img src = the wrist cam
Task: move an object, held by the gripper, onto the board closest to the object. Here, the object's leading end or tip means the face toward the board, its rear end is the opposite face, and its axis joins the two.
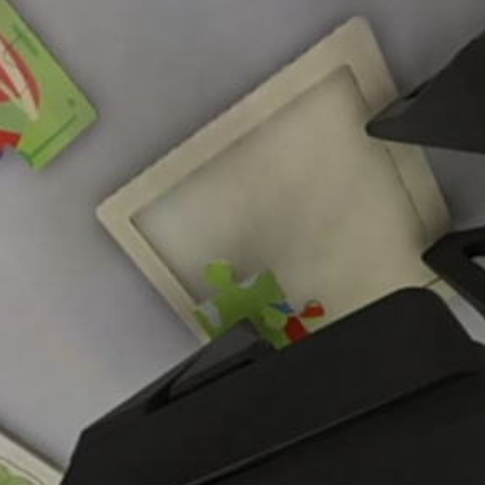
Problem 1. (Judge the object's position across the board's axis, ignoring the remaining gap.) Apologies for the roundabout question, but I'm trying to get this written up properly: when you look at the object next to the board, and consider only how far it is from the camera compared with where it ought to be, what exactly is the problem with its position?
It's too far from the camera
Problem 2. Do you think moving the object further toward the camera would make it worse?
No
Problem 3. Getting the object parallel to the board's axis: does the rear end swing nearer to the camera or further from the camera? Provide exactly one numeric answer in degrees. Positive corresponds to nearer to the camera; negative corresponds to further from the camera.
-5
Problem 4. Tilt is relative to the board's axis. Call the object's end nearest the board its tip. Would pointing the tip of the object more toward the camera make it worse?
No
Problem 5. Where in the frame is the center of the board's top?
[295, 245]
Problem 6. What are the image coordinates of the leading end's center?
[253, 324]
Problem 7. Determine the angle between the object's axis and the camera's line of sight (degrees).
25°
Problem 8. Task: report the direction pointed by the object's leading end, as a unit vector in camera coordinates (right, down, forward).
[0.09, -0.49, 0.87]
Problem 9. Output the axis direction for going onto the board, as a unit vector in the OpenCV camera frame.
[-0.08, -0.53, 0.85]
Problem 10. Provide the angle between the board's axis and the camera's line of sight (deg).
21°
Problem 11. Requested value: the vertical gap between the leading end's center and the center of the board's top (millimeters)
36 mm
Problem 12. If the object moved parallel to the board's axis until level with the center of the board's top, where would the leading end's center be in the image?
[245, 282]
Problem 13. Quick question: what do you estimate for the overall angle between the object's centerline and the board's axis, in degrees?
10°
